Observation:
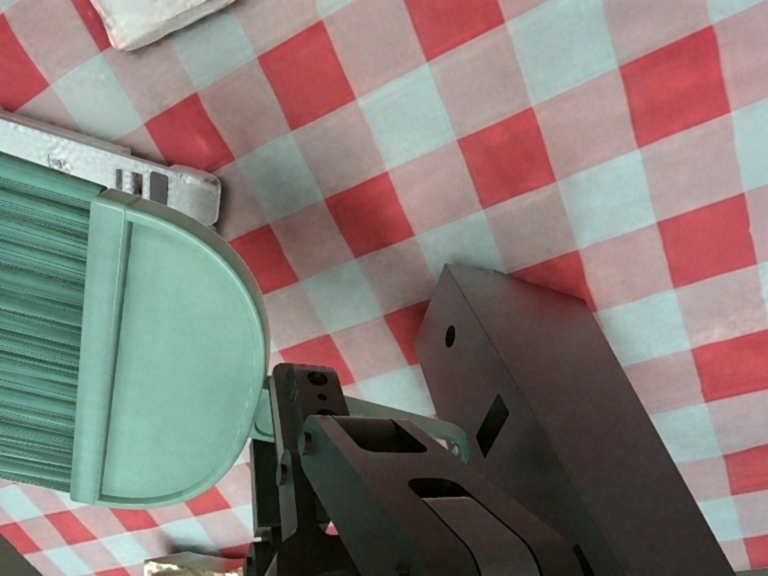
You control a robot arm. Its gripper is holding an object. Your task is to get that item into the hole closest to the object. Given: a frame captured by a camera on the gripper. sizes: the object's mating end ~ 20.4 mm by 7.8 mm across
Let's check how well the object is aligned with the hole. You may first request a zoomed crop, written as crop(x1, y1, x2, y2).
crop(370, 336, 610, 576)
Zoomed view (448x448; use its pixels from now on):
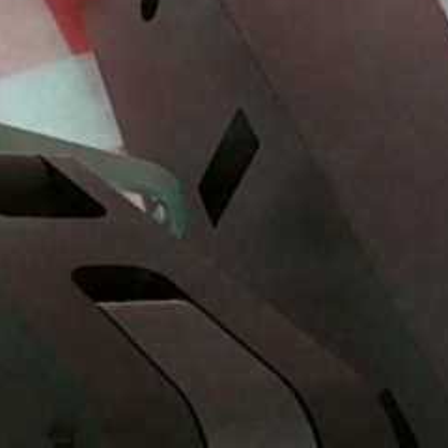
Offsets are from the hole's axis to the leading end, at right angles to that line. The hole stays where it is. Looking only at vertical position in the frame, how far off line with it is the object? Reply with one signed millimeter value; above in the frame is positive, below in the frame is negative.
-11.4 mm
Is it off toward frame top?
No
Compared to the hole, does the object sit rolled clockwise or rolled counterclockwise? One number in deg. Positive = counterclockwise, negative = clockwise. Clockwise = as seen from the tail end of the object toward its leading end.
0
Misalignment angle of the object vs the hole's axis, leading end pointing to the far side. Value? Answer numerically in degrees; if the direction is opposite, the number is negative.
-2
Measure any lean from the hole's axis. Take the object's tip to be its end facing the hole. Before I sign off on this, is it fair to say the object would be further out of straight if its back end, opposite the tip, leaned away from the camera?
Yes
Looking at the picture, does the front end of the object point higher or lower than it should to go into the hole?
lower
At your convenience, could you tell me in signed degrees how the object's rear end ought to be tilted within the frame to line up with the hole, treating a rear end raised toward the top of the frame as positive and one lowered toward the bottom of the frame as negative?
-7°
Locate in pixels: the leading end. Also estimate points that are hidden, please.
[178, 221]
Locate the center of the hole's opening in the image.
[226, 167]
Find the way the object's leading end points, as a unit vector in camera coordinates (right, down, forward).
[0.94, 0.28, 0.18]
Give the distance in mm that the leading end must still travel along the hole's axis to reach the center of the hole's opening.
10.3 mm
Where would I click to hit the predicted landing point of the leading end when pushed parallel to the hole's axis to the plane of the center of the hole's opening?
[225, 226]
